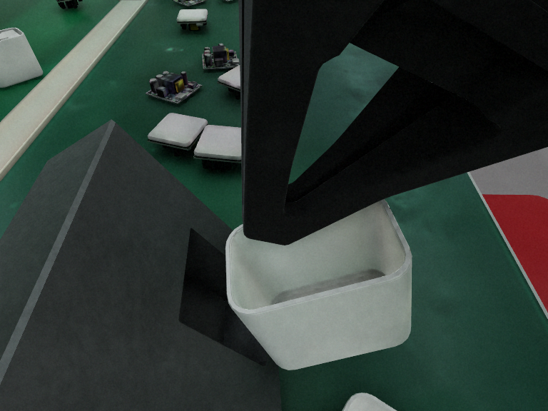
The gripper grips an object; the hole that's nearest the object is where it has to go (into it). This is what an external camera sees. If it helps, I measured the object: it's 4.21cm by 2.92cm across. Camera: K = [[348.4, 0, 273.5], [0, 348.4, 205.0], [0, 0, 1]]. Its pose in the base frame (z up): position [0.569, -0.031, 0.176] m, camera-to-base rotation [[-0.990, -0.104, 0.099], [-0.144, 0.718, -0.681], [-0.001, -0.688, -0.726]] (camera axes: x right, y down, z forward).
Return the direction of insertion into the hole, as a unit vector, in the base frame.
[0.85, 0.18, -0.50]
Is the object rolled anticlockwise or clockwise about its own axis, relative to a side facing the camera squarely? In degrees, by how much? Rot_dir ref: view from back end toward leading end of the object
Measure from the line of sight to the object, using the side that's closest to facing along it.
30.0° clockwise
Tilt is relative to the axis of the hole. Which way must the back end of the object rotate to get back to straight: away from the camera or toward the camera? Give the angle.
Toward the camera, 13.7°
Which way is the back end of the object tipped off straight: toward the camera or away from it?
The back end is tipped away from the camera.
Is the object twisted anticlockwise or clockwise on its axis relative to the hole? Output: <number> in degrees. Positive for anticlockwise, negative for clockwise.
0.0
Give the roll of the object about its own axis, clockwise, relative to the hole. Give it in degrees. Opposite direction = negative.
0.0
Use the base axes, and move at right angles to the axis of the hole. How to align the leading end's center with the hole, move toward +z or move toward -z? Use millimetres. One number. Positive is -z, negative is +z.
0.3
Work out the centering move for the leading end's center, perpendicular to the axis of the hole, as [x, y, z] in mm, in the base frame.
[0.8, -4.5, -0.3]
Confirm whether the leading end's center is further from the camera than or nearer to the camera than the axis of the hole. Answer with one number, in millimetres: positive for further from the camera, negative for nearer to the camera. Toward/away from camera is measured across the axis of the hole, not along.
-2.8
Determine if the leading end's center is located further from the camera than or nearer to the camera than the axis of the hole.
nearer
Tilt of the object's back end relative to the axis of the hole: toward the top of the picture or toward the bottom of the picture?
down
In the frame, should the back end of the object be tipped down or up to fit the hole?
up
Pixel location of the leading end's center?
(250, 305)
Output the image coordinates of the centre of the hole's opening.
(230, 300)
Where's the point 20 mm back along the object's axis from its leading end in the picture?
(314, 289)
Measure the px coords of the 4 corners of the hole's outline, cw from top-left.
(190, 227), (263, 286), (267, 368), (178, 321)
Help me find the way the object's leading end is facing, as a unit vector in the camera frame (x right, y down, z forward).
[-0.95, 0.28, 0.11]
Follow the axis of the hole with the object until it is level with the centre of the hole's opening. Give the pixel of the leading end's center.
(229, 312)
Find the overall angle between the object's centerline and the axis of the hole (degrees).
14.4
